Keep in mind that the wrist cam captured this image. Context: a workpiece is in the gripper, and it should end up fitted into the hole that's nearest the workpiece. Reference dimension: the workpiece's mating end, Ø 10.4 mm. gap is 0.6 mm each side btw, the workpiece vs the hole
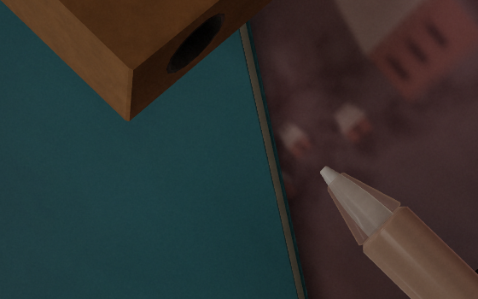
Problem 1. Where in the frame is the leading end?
[323, 169]

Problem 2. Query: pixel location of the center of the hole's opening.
[196, 43]

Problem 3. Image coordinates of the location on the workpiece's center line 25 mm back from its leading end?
[432, 275]

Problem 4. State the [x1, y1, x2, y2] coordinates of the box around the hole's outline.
[169, 16, 221, 70]

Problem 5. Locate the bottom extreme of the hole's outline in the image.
[170, 69]

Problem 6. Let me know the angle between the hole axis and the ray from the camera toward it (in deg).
76°

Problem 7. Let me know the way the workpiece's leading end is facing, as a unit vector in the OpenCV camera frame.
[-0.72, -0.69, 0.08]

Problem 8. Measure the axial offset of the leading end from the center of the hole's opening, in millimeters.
28.5 mm

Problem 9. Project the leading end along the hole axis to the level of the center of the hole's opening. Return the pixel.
[198, 48]

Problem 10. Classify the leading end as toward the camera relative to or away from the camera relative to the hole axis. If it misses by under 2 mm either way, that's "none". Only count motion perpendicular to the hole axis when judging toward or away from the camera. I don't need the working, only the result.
Away

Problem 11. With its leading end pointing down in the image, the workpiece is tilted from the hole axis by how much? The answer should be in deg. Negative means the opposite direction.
0

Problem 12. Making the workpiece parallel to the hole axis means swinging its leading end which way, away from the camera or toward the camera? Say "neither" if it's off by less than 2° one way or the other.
Toward

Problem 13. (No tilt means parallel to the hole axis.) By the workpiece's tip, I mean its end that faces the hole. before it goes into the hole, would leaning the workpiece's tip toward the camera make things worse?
no
